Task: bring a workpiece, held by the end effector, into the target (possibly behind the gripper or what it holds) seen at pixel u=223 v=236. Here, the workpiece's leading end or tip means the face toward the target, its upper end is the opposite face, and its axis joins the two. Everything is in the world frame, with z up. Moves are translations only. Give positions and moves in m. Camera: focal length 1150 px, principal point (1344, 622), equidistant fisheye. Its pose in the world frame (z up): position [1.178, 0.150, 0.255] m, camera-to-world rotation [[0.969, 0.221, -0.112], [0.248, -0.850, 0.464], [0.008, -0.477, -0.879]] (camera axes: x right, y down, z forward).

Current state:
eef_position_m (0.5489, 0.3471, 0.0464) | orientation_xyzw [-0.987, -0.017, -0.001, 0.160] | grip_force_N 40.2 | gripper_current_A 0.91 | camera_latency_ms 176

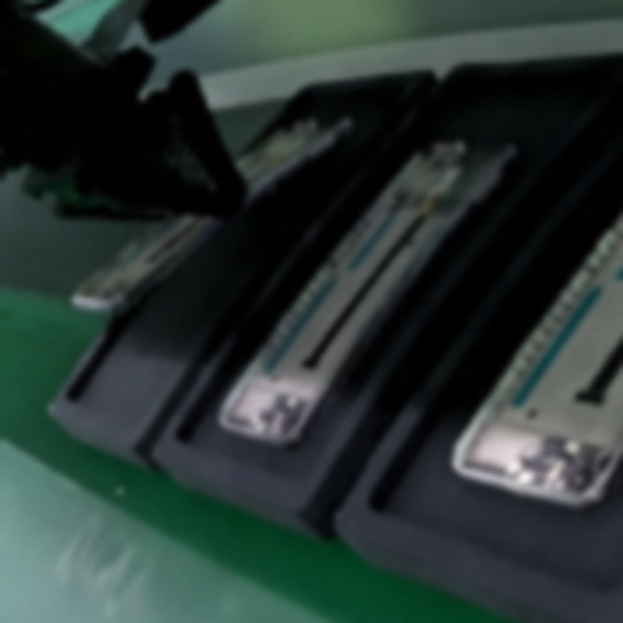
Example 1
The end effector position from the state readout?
(0.5489, 0.3471, 0.0464)

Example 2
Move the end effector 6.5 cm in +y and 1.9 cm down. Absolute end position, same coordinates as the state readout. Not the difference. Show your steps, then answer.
Now at (0.5489, 0.3471, 0.0464)
Move by (0.0000, 0.0650, -0.0190)
x: 0.5489 + 0.0000 = 0.5489
y: 0.3471 + 0.0650 = 0.4121
z: 0.0464 - 0.0190 = 0.0274
Answer: (0.5489, 0.4121, 0.0274)
